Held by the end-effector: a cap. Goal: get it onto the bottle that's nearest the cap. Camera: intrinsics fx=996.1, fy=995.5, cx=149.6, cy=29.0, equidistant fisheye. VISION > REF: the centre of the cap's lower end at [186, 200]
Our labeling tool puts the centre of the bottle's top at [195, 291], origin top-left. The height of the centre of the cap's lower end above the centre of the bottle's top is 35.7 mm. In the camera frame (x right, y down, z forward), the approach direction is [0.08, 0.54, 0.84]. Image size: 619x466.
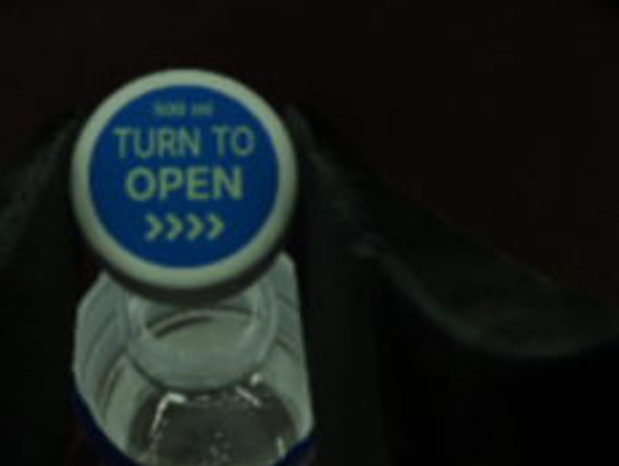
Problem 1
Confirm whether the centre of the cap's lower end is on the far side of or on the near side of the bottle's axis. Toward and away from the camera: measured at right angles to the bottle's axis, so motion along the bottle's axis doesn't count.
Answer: Far side
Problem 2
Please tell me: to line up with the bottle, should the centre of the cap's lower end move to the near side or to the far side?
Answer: Near side
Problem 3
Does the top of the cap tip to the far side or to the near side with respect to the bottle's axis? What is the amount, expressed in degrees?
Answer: Near side, 10°
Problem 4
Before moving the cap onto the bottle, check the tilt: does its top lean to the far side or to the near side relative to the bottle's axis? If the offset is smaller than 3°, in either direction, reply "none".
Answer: Near side
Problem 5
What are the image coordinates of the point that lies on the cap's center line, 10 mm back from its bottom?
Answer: [184, 183]
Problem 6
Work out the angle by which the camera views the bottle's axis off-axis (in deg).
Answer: 18°
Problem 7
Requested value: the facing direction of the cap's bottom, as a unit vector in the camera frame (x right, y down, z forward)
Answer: [0.06, 0.39, 0.92]
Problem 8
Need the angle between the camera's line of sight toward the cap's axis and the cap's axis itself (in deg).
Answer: 13°
